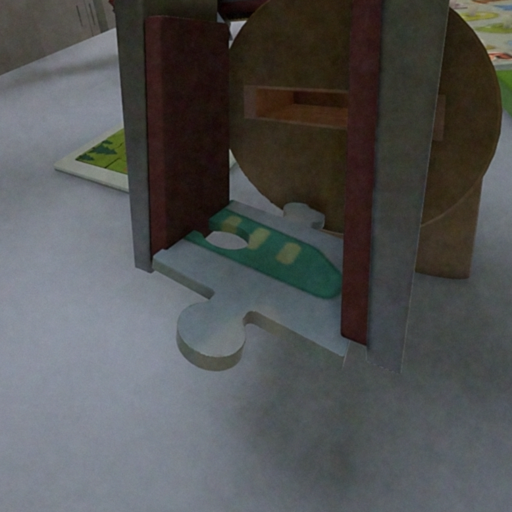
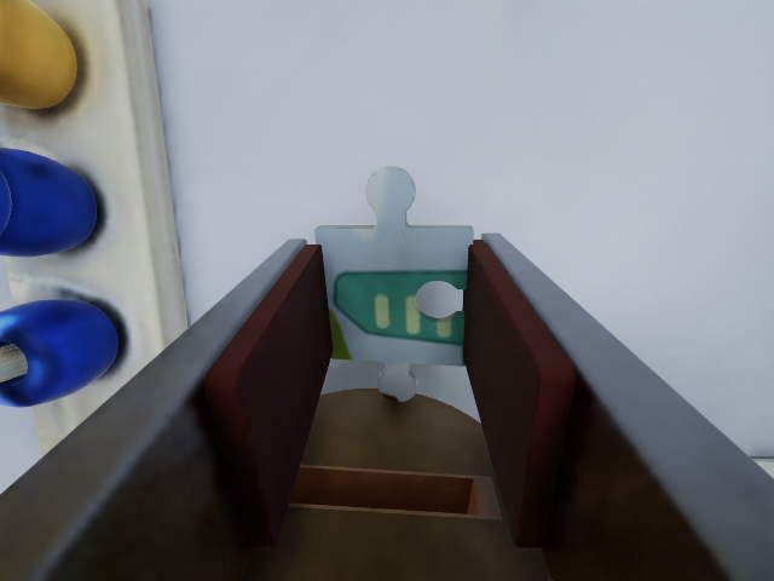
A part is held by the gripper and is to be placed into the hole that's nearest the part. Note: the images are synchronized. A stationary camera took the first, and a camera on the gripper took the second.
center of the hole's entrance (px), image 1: [328, 108]
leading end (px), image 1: [308, 209]
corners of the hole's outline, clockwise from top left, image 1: [256, 88], [423, 97], [421, 135], [255, 116]
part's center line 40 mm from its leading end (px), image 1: [228, 311]
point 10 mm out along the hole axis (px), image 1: [311, 116]
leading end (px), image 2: [398, 399]
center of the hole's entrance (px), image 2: [376, 489]
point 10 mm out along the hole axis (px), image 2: [378, 442]
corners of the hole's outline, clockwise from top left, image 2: [281, 466], [473, 478], [481, 515], [269, 501]
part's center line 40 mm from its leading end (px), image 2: [391, 219]
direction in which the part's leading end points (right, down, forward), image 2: [0.04, 0.91, 0.42]
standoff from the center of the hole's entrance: 0.4 mm
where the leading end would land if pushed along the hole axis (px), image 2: [397, 400]
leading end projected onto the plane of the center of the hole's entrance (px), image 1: [309, 208]
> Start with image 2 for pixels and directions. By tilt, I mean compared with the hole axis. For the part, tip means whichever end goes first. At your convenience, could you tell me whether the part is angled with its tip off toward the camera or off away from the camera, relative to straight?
Away
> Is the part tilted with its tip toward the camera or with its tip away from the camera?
It's tilted 2° with its tip away from the camera.
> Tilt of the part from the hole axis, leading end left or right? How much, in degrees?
right, 5 deg
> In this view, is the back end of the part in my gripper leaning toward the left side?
Yes
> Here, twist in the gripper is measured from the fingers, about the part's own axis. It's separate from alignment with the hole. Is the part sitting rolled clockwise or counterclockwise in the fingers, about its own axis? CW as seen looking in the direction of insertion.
clockwise
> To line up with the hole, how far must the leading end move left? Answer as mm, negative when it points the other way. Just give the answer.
3.0
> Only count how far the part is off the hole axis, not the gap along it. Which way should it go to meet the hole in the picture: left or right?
Left
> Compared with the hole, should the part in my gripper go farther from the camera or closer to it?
It should go closer to the camera.
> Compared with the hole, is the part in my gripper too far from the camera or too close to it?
It's too far from the camera.
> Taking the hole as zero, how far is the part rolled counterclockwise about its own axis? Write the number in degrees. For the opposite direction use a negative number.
-7
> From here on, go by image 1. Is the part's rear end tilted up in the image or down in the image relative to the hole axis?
up
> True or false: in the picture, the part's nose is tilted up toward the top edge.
False
